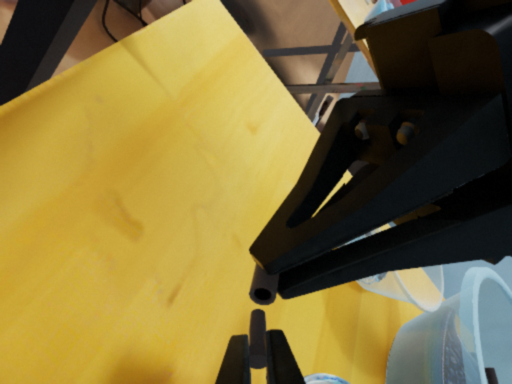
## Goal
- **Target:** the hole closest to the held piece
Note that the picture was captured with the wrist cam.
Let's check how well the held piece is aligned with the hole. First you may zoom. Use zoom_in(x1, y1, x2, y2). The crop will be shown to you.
zoom_in(210, 274, 320, 384)
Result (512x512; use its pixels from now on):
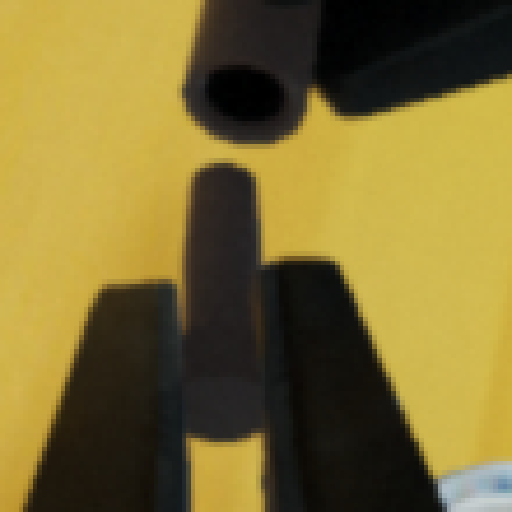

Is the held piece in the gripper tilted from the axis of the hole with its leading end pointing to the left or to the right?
Left

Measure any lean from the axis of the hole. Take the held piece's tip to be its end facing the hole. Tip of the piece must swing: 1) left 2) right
2

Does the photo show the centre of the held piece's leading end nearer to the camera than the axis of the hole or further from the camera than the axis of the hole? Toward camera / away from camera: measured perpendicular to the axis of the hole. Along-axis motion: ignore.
Further

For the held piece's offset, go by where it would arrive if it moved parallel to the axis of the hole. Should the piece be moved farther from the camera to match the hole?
No

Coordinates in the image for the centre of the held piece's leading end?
(223, 185)

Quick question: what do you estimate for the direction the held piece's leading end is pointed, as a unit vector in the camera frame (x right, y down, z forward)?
[0.01, -0.52, 0.86]

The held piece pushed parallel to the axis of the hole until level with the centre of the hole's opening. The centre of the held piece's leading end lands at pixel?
(231, 147)
